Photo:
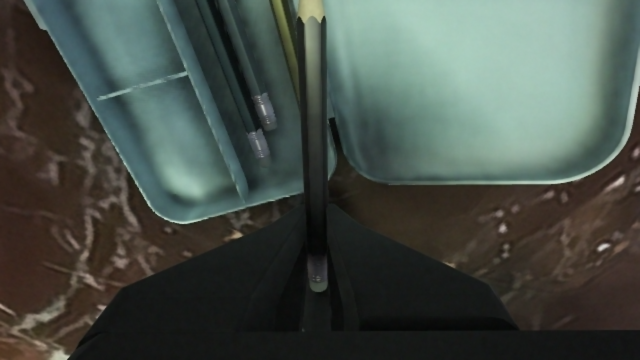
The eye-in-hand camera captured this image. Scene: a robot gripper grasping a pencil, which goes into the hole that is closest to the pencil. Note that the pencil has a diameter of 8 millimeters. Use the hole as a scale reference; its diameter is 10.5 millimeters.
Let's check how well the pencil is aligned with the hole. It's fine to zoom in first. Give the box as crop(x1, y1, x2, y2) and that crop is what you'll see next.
crop(260, 200, 390, 330)
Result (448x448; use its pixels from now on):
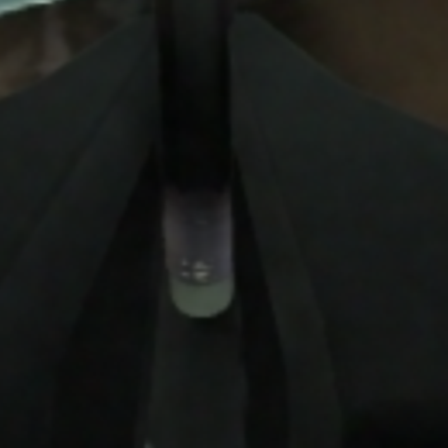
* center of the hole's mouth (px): [223, 299]
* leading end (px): [202, 297]
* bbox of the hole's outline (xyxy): [178, 266, 267, 334]
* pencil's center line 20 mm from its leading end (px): [198, 156]
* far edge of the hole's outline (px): [213, 268]
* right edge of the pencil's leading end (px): [232, 292]
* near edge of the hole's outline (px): [233, 331]
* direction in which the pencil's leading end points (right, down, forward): [0.02, 0.89, 0.45]
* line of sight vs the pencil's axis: 45°
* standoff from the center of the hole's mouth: 3.1 mm
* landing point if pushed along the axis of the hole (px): [208, 317]
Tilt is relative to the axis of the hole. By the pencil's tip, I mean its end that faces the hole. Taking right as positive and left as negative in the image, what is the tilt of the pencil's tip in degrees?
-11°
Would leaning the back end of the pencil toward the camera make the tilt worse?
Yes
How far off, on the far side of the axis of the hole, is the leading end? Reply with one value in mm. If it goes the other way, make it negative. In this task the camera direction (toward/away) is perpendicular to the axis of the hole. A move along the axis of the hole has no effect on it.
-2.1
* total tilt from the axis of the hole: 12°
